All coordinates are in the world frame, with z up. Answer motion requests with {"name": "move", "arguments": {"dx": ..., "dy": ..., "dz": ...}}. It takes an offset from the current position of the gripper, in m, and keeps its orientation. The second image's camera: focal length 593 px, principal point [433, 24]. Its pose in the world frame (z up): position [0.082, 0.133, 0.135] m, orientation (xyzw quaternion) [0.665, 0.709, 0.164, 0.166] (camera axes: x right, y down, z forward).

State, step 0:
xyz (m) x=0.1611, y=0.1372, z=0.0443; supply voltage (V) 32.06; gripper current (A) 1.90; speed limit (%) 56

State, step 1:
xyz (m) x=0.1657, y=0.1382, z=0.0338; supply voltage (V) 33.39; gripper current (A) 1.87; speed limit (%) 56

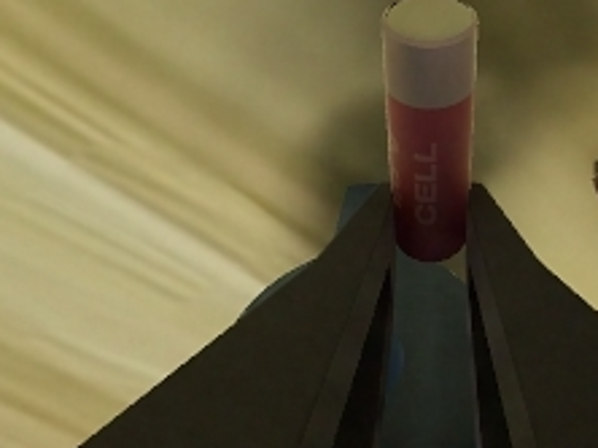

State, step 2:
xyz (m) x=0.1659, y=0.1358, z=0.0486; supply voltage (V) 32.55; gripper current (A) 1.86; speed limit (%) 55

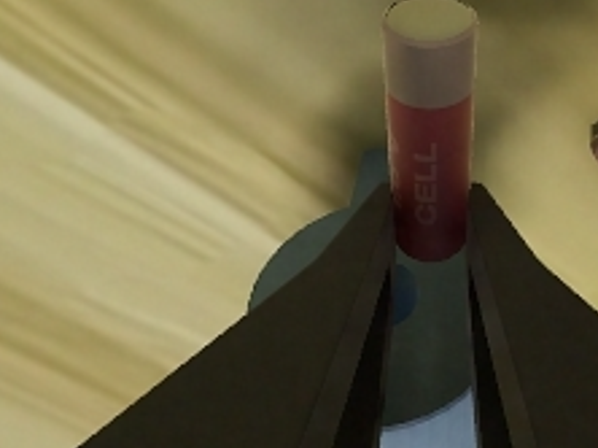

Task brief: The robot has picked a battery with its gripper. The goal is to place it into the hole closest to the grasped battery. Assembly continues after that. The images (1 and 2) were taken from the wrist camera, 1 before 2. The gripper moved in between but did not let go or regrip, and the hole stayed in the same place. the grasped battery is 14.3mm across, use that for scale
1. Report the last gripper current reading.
1.86 A
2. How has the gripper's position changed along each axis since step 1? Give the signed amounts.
x=0.0002, y=-0.0024, z=0.0148
